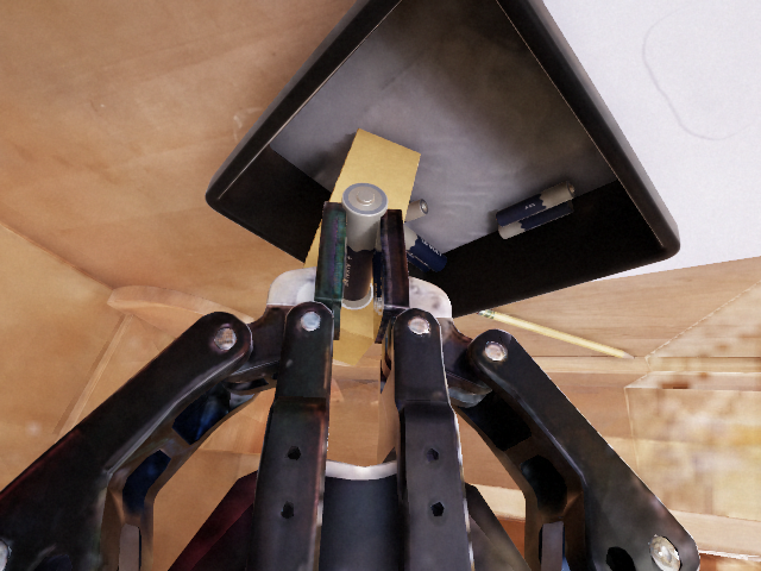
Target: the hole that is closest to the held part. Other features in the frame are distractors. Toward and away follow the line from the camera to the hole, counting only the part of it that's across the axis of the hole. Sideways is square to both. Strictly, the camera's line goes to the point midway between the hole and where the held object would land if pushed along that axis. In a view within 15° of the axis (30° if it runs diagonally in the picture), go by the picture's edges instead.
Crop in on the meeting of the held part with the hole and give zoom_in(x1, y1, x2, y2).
zoom_in(300, 200, 460, 360)
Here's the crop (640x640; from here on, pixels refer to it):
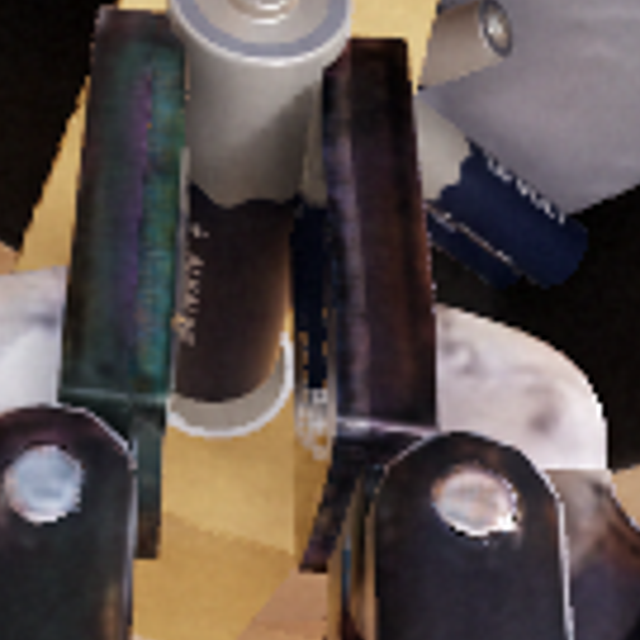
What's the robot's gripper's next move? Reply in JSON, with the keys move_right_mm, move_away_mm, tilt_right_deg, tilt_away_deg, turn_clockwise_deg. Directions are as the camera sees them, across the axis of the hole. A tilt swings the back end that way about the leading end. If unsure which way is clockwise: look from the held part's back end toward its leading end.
{"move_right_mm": 0.5, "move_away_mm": 0.2, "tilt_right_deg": 10, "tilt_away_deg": -1, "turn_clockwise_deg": 0}
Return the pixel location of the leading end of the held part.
x=210, y=345
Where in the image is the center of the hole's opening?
x=209, y=357
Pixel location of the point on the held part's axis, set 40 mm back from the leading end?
x=249, y=77
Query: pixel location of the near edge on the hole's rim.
x=177, y=420
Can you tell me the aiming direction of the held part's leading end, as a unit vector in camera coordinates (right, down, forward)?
[-0.14, 0.54, 0.83]
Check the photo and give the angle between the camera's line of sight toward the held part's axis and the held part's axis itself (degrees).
33 deg
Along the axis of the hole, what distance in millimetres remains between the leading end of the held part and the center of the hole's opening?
2 mm
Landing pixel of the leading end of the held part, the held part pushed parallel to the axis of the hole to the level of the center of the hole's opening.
x=204, y=356
